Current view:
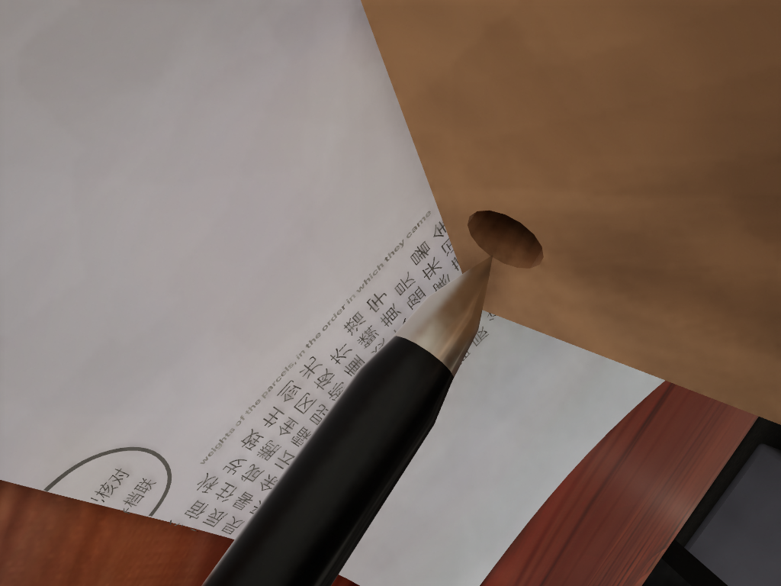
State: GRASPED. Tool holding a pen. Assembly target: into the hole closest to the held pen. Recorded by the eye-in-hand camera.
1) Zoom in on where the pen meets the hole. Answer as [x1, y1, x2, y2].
[300, 150, 610, 460]
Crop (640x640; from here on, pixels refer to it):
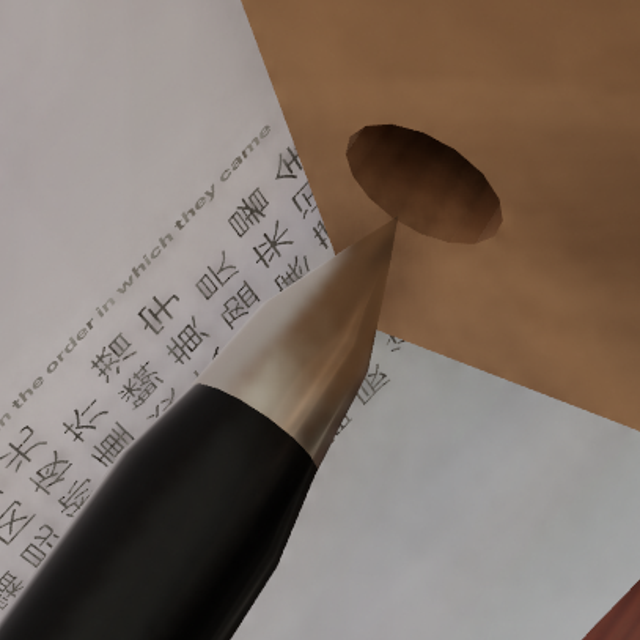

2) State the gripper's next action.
It's lined up and straight, so guide it straight in.
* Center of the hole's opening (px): x=421, y=186
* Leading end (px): x=398, y=215
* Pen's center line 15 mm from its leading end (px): x=252, y=430
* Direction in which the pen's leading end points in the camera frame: [0.57, -0.77, 0.30]
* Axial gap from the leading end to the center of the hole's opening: 2.2 mm
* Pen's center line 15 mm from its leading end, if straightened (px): x=256, y=430
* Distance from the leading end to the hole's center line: 0.4 mm
